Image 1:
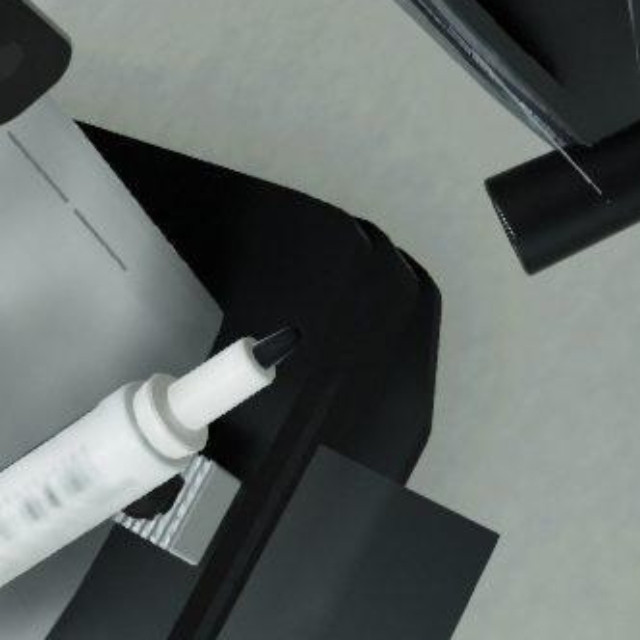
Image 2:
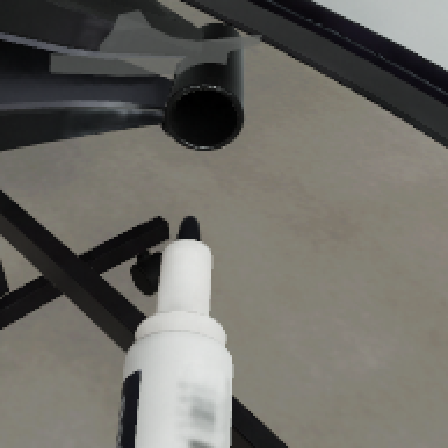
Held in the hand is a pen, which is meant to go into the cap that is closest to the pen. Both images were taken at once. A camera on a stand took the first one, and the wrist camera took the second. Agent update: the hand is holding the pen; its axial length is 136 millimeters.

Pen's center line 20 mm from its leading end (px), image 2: (182, 320)

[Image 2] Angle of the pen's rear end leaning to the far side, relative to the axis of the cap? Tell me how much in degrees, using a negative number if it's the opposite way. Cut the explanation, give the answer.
15

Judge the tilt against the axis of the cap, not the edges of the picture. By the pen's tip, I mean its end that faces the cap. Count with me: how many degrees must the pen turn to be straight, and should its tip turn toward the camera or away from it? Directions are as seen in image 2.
15 degrees, away from the camera.
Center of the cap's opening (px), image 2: (203, 118)
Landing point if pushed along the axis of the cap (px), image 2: (203, 126)
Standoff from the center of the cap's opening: 31.1 mm
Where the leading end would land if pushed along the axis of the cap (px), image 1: (507, 234)
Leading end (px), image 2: (190, 217)
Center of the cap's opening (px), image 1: (505, 228)
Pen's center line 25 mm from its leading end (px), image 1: (167, 419)
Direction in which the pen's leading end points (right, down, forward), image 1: [0.78, -0.53, -0.34]

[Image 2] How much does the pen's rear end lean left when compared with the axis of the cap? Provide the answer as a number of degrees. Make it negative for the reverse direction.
-2
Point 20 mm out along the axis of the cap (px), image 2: (195, 172)

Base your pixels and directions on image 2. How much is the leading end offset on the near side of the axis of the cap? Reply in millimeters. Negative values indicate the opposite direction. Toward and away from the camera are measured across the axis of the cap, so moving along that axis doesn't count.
-1.6

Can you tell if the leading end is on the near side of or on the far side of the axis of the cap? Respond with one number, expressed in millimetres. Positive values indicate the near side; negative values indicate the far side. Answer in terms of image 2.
-1.6
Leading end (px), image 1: (301, 330)
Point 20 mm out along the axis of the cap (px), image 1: (370, 291)
